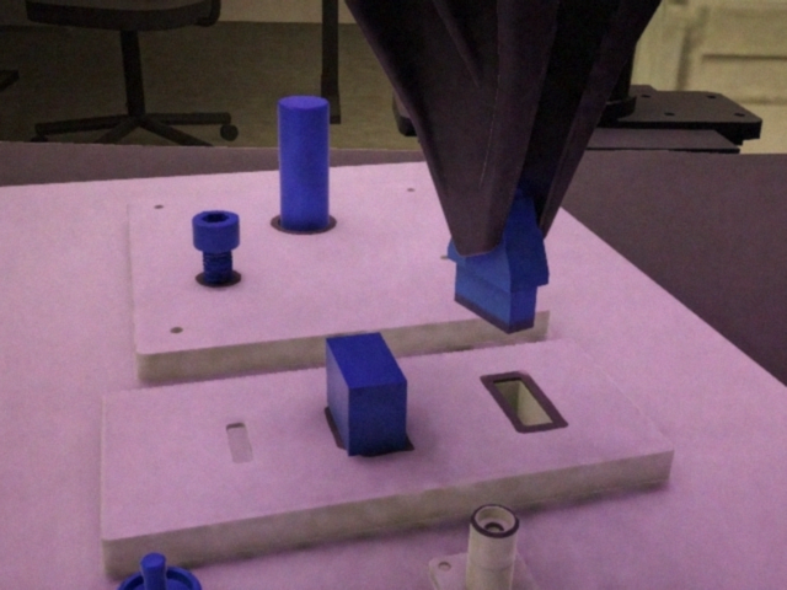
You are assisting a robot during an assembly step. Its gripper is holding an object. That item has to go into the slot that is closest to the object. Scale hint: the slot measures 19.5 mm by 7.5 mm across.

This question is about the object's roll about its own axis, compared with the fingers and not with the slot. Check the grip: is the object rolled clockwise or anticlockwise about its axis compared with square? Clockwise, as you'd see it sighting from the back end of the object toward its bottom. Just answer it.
anticlockwise

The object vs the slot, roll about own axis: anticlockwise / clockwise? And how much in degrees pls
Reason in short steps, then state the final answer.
Across its bottom, its midline runs from (479, 316) to (505, 310)
Matched to the slot, that would run from (477, 315) to (507, 311)
So it's rolled about 16° anticlockwise
So: 16° anticlockwise

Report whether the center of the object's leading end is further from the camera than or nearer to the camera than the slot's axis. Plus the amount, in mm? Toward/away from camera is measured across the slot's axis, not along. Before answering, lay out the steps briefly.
Bottom at (492, 313), slot at (522, 400)
Gap along the axis ≈ 26.5 mm
Pushed straight in, it lands at (482, 421)
Its miss has a component of 25.2 px nearer to the camera
Scale that way ≈ 2.46 px/mm
Offset = 25.2 / 2.46 = 10.2 mm
So: 10.2 mm nearer

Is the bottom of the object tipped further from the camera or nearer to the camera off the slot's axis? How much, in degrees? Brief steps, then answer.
If it were straight, the object would be seen about 63° from end-on
It's seen about 65° from end-on
Its back end leans 65 - 63 = 2° further from the camera, so its bottom points nearer to the camera
So: 2° nearer
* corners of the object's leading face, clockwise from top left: (453, 300), (478, 294), (534, 327), (508, 334)
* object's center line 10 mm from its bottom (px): (496, 268)
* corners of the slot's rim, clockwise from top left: (491, 380), (520, 376), (556, 422), (524, 426)
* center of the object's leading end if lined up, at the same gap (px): (534, 296)
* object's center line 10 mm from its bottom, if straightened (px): (496, 269)
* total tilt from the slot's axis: 2°
